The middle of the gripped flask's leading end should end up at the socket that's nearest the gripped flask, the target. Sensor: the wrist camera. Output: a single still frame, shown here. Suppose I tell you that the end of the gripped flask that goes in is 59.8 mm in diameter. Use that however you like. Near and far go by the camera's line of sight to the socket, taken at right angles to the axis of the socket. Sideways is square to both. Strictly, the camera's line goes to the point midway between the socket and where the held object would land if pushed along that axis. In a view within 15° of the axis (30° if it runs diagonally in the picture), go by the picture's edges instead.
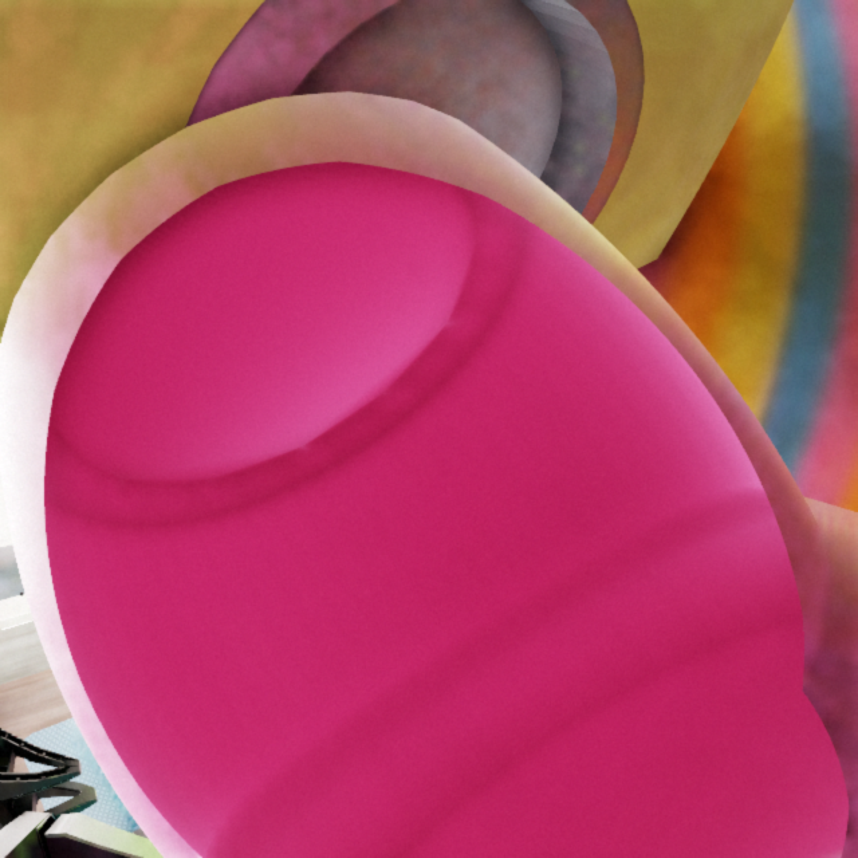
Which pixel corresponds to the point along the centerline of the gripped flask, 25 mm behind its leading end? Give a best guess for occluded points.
(403, 556)
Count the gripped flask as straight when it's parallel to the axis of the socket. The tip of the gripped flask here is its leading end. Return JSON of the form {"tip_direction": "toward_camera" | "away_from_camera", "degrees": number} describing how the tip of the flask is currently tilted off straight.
{"tip_direction": "toward_camera", "degrees": 2}
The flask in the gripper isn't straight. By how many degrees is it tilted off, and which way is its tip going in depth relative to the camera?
2°, tip toward the camera
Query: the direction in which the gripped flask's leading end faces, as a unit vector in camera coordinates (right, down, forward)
[-0.55, -0.79, 0.26]
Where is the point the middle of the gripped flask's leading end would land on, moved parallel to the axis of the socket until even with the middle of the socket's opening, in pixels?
(264, 324)
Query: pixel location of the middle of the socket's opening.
(471, 206)
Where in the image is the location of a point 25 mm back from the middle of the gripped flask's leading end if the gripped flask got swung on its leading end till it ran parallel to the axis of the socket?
(411, 549)
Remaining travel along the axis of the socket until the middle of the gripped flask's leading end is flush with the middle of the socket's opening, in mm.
5.5 mm
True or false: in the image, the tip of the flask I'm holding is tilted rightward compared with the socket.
True
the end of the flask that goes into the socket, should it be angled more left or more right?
left
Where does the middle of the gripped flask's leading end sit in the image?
(283, 355)
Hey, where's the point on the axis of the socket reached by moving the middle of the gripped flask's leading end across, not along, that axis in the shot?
(498, 228)
